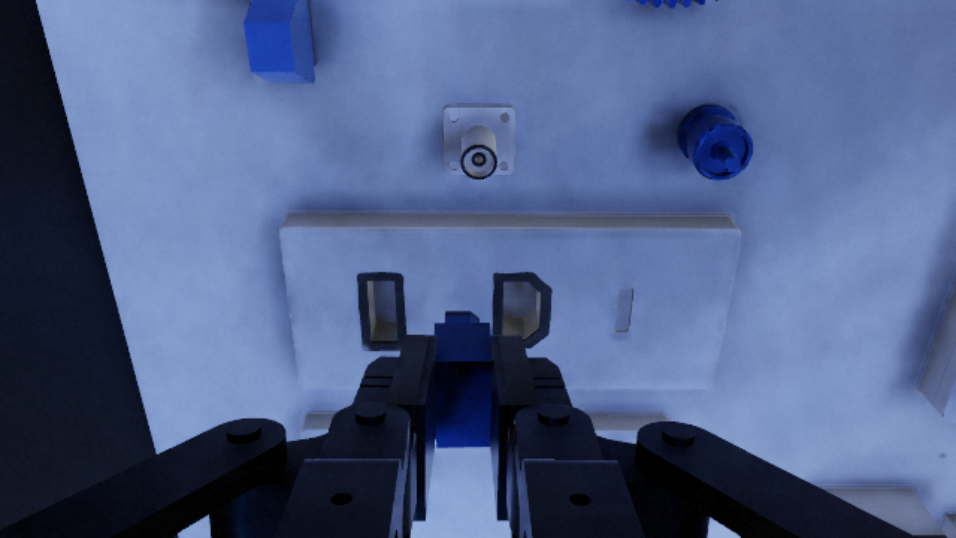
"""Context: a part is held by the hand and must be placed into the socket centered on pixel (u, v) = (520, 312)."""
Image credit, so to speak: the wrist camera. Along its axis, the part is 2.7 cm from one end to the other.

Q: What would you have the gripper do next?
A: Swing the part's back end 5° away from the camera, pivoting on its leading end. Shift the part 14.8 mm right and 4.6 mm away from the camera. Then push it straight in.
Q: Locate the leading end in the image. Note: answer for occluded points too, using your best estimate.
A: [462, 342]
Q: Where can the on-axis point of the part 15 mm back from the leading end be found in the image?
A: [462, 375]
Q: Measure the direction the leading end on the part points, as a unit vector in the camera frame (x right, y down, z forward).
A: [-0.02, -0.40, 0.92]
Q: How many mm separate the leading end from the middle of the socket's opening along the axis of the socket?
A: 20.2 mm
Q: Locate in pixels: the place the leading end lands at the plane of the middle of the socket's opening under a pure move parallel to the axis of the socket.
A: [464, 299]
